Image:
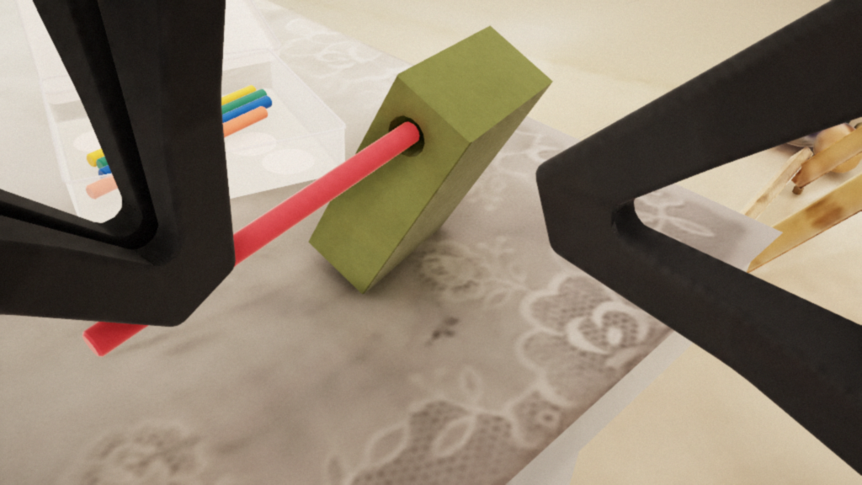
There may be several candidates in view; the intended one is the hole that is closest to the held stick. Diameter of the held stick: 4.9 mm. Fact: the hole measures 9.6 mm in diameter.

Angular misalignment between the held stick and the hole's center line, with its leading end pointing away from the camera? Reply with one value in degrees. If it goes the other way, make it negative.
-10

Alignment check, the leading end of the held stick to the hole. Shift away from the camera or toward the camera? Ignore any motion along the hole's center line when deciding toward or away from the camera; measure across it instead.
away

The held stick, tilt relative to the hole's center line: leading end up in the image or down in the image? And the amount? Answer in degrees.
up, 1°
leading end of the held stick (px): [412, 131]
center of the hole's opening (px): [406, 136]
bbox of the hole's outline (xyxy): [388, 115, 424, 156]
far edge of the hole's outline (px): [392, 145]
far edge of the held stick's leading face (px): [406, 135]
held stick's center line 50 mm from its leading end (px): [223, 256]
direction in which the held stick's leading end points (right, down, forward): [0.63, -0.53, 0.56]

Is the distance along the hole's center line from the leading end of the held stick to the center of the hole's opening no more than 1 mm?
yes
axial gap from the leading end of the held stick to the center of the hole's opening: 0.6 mm
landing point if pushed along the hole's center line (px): [413, 130]
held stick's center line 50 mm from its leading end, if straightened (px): [240, 242]
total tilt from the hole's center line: 10°
